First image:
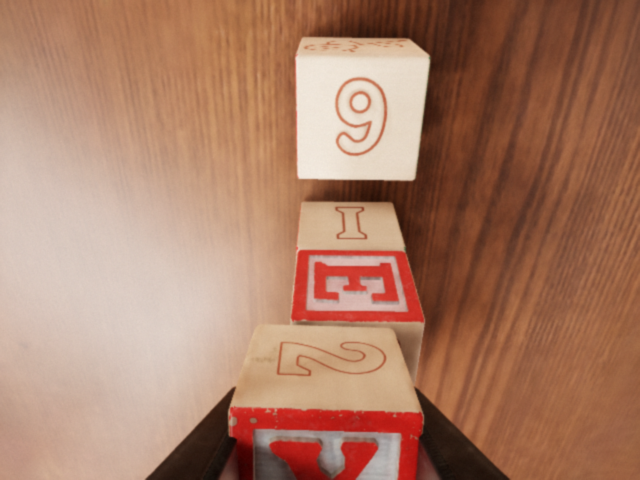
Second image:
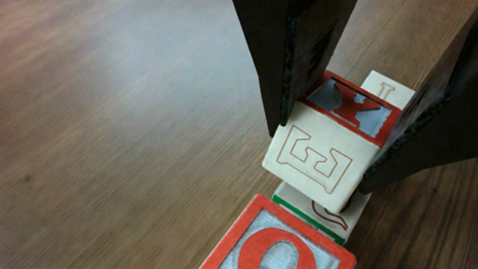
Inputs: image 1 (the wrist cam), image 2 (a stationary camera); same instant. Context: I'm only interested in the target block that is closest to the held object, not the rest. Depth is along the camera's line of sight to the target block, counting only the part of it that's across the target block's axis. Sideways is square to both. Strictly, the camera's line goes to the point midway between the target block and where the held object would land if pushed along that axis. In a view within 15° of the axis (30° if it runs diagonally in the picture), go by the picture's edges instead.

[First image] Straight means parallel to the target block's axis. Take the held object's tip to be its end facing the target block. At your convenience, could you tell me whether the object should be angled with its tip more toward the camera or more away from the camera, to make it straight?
Toward

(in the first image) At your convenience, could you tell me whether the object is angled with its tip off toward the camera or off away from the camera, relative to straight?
Away

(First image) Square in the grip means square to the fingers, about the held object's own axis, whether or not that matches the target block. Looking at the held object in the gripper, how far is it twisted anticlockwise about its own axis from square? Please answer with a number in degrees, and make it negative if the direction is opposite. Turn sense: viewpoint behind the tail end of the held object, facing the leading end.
-1

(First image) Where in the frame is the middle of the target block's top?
(354,371)

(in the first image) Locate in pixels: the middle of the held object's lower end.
(322,386)

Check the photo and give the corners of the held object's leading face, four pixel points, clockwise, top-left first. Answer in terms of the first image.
(254,322), (395,326), (385,446), (255,442)

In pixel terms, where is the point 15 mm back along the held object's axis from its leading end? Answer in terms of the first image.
(323,430)

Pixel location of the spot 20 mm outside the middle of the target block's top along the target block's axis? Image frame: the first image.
(360,449)

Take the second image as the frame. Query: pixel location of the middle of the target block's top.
(327,186)

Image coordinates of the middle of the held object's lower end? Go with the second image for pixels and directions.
(313,169)

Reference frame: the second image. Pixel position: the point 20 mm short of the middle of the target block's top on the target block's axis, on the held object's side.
(346,156)

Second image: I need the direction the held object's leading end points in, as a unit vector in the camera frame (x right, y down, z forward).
[-0.27, 0.75, 0.60]

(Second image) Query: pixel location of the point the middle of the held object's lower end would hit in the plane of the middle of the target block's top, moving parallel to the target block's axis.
(310,175)

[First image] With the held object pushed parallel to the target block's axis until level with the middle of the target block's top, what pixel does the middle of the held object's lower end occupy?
(322,370)
